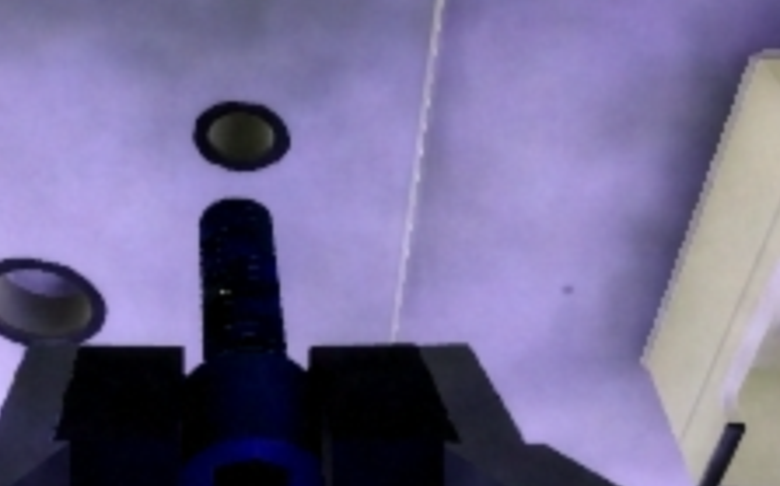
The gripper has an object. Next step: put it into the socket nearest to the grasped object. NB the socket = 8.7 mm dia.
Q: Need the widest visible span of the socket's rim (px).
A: 66
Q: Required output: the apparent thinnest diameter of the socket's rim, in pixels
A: 48
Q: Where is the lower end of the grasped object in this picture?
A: [235, 219]
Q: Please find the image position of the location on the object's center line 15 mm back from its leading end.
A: [242, 341]
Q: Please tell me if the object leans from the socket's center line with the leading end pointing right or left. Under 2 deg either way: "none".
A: left
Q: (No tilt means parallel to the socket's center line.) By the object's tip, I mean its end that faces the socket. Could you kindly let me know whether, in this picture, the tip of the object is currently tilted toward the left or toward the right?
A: The tip is tilted toward the left.
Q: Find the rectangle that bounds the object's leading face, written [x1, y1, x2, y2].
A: [198, 193, 271, 244]
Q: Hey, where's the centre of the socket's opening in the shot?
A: [241, 137]
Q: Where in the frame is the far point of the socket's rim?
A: [240, 161]
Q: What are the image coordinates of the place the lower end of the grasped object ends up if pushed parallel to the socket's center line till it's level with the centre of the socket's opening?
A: [239, 107]
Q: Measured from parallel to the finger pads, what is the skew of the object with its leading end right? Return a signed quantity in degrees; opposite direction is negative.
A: -1
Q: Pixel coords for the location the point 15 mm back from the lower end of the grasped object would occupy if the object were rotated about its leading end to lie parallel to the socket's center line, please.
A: [230, 341]
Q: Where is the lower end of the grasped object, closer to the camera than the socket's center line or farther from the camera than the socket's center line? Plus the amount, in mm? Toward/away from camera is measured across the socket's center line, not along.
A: 5.3 mm closer
